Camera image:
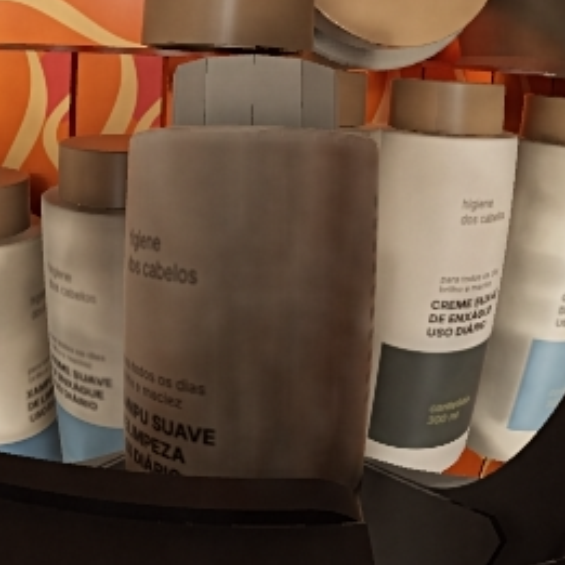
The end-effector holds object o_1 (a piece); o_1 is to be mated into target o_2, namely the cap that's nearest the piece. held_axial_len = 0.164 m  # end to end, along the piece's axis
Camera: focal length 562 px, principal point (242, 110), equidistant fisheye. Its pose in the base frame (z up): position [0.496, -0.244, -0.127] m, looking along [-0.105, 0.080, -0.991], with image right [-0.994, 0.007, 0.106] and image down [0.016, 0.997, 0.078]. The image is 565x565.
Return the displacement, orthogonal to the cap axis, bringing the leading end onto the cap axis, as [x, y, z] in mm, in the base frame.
[6.0, -0.2, -15.1]
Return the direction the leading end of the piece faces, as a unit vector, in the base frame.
[-0.06, -0.97, -0.23]
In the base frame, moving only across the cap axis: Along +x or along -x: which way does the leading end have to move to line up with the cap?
+x
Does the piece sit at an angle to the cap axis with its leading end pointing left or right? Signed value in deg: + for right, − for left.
-1
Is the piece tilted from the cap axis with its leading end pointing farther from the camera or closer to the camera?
Farther
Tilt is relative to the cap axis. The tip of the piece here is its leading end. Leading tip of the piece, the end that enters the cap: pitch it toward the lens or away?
Toward the lens
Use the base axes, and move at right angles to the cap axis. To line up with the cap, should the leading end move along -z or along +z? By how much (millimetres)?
Can't tell exactly from this view: probably between 34 mm -z and 7 mm -z. A closer look or another angle would help.
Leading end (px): (255, 75)
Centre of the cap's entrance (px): (227, 50)
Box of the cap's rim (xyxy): [150, 45, 304, 55]
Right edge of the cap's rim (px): (305, 54)
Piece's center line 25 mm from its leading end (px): (253, 180)
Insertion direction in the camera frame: [0.05, -1.00, -0.06]
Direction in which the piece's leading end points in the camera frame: [0.03, -0.99, 0.16]
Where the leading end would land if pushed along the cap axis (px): (257, 49)
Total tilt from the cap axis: 13°
